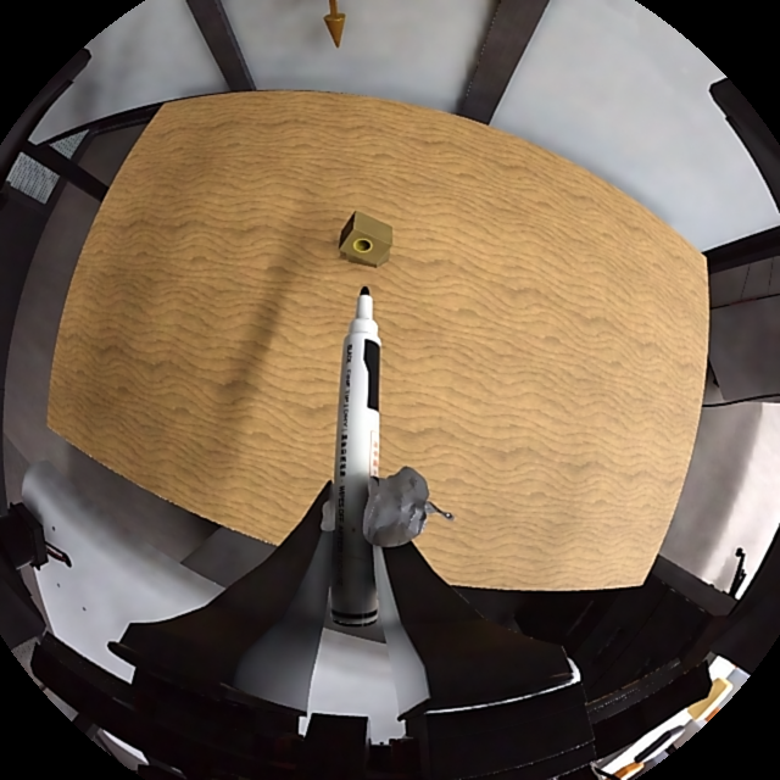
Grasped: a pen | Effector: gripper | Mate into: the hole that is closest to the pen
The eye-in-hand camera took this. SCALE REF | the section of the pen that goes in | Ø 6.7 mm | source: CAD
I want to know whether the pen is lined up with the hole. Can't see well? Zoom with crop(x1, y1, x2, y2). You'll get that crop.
crop(290, 230, 440, 380)
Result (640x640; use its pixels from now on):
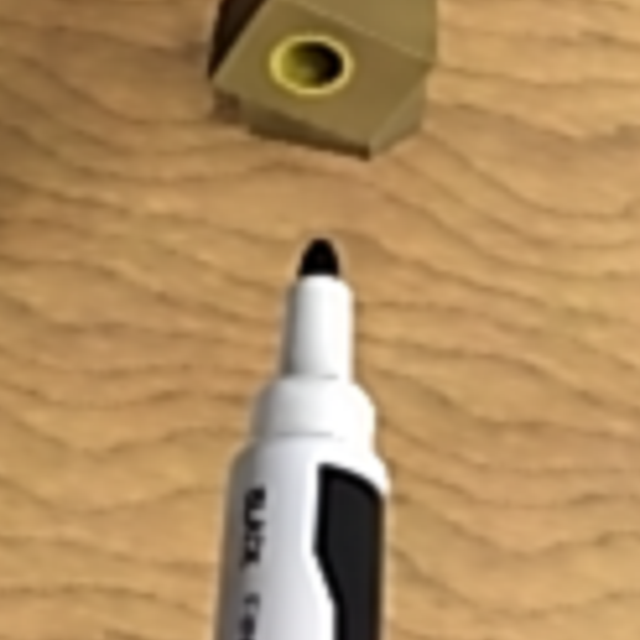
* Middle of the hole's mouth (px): (310, 65)
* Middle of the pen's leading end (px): (321, 241)
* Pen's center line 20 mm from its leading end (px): (311, 402)
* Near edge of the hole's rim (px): (312, 40)
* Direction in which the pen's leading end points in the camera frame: [0.01, -0.93, 0.37]
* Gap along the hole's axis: 23.1 mm
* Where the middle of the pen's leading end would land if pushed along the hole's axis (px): (331, 89)
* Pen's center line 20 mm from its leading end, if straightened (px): (312, 401)
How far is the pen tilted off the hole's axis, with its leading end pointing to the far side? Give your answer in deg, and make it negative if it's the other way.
0
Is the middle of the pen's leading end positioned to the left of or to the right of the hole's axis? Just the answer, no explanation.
Right
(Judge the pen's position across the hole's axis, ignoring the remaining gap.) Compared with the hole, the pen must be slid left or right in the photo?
Left
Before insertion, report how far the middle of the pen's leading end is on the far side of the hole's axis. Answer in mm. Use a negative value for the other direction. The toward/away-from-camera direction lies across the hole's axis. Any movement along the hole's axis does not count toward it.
3.6
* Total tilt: 0 degrees
